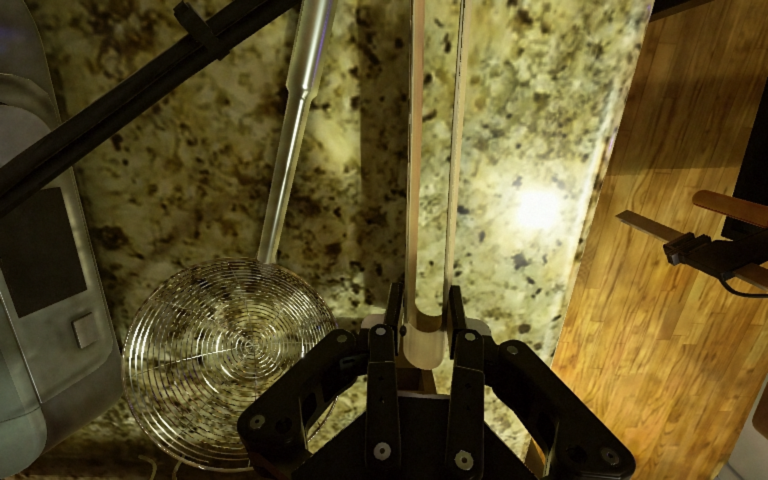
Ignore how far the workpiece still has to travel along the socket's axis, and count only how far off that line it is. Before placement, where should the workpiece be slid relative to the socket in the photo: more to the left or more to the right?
It should be slid more to the left.
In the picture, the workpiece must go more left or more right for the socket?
More left
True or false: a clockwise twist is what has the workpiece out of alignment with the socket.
True
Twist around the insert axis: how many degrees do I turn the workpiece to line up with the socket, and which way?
20°, counterclockwise
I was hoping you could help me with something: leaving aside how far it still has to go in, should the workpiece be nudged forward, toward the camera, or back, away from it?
forward
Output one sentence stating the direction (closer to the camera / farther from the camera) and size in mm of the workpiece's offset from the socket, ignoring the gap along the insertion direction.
The workpiece is 4.6 mm farther from the camera.
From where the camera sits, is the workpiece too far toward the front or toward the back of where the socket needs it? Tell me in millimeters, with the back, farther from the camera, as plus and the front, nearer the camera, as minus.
+4.6 mm
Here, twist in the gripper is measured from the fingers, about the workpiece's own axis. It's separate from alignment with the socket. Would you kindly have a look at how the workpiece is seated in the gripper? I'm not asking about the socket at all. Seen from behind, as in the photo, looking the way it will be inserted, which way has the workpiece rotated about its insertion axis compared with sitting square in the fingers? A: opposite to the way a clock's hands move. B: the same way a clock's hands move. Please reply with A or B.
B
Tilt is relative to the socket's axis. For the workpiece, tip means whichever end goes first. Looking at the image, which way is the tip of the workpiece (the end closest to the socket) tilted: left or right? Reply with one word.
right
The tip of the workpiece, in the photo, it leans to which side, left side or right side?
right
